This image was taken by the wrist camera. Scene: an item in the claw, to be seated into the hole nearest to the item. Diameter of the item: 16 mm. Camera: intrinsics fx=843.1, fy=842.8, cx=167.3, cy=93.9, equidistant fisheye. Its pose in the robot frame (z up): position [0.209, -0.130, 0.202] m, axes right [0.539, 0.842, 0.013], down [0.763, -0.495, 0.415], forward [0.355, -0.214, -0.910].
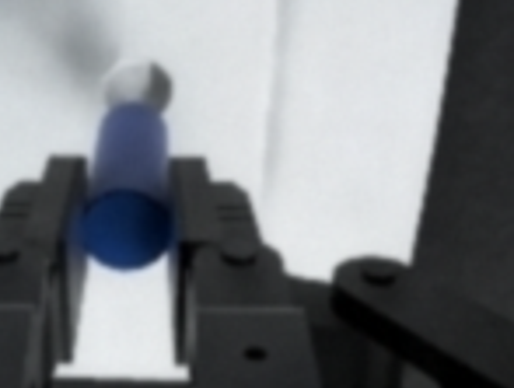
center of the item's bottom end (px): (133, 135)
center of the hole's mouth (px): (136, 90)
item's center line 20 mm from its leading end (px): (130, 168)
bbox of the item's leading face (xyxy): [98, 101, 168, 167]
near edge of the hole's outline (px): (138, 58)
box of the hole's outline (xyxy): [101, 58, 171, 122]
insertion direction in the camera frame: [-0.01, -0.41, 0.91]
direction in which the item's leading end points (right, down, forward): [-0.01, -0.30, 0.95]
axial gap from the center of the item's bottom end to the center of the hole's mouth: 17.1 mm
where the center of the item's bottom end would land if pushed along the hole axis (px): (134, 103)

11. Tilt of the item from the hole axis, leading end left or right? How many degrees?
1° right

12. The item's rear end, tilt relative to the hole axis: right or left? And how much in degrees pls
1° left

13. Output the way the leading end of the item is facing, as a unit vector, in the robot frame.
[0.10, -0.07, -0.99]

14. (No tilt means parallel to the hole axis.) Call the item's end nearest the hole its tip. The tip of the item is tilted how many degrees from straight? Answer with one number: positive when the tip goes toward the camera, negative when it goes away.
-7°

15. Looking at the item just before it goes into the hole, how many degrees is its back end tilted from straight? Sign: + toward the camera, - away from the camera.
+7°

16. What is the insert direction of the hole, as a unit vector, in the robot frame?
[0.00, 0.00, -1.00]

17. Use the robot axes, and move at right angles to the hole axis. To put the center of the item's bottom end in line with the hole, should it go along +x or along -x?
-x

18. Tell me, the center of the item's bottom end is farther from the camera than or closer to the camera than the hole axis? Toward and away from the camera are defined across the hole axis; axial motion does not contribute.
farther

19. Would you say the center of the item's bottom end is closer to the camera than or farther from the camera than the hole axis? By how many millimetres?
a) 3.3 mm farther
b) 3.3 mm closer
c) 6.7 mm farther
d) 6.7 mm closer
a
